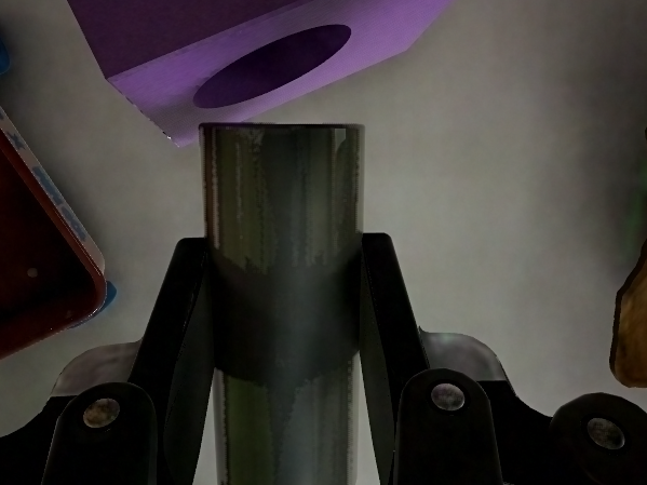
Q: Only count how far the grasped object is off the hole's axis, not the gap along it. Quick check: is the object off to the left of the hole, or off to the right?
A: It's off to the left.
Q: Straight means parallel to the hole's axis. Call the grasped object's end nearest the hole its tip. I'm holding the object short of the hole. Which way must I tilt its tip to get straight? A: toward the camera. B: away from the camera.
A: B
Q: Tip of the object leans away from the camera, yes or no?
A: No
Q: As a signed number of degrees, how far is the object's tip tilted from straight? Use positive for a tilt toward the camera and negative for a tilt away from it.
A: +8.4°
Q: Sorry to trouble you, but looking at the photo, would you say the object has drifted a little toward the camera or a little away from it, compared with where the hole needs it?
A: toward
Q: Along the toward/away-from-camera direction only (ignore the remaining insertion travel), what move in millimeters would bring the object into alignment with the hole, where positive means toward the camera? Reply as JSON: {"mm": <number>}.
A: {"mm": -2.7}
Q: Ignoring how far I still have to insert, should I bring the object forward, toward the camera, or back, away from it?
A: I should bring it back.
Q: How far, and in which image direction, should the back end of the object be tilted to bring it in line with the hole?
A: 24.4° to the right
